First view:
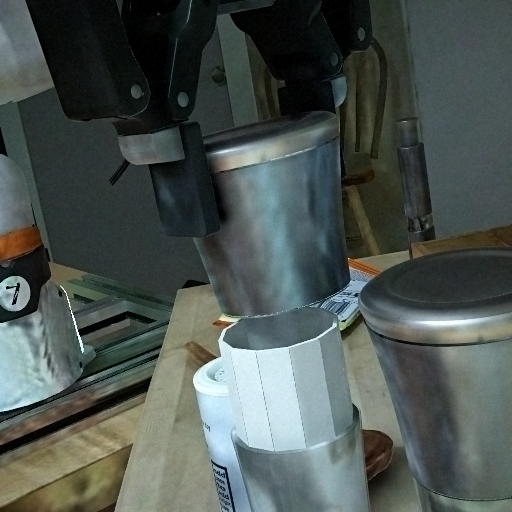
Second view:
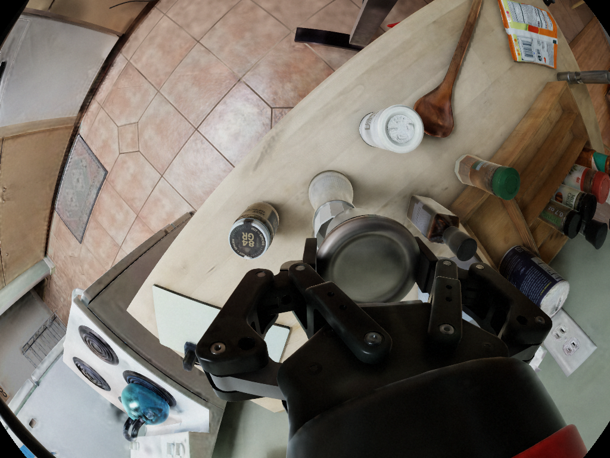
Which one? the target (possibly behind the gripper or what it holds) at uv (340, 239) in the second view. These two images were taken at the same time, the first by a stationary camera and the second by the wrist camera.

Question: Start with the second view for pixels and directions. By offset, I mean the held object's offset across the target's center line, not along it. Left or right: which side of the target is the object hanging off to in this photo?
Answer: right
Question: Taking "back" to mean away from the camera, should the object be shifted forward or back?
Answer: back
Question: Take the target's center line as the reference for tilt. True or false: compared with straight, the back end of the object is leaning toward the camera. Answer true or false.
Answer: true
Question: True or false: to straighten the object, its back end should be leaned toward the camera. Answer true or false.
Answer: false
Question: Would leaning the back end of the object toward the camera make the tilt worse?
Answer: Yes
